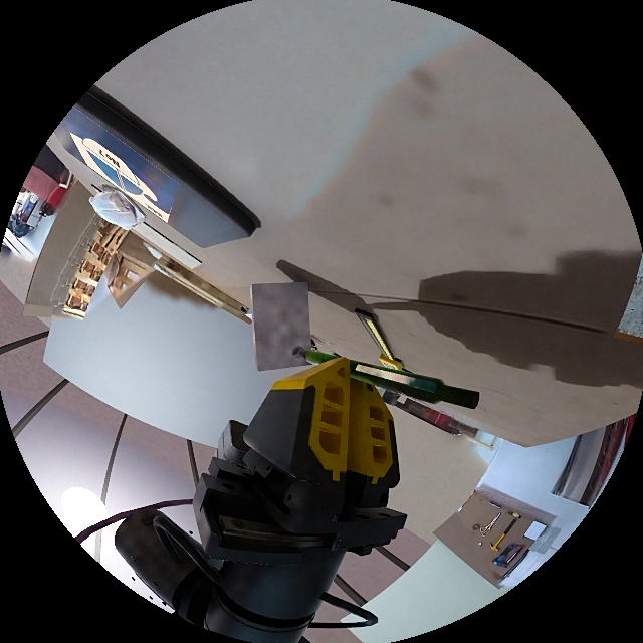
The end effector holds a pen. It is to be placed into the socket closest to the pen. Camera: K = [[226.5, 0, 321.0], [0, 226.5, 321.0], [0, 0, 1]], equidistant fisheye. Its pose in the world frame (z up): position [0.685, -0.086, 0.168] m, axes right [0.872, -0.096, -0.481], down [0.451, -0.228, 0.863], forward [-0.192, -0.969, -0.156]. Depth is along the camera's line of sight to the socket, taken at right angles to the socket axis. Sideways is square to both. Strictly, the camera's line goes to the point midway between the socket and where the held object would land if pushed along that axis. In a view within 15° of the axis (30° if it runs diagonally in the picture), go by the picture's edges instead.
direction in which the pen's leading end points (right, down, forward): [-0.45, 0.01, 0.89]
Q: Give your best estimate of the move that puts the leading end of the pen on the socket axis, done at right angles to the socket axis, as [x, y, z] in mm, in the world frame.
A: [0.1, -0.1, 0.3]
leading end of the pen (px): (300, 352)
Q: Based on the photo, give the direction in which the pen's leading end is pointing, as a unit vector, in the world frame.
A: [-0.56, -0.82, 0.09]
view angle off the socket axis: 18°
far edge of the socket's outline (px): (303, 355)
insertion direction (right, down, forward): [-0.36, -0.03, 0.93]
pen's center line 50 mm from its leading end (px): (329, 361)
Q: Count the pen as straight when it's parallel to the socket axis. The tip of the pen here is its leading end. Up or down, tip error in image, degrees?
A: Down 5°
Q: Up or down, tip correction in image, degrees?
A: Up 5°
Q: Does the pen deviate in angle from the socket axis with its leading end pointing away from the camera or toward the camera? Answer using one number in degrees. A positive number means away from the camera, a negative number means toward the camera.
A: -4
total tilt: 6°
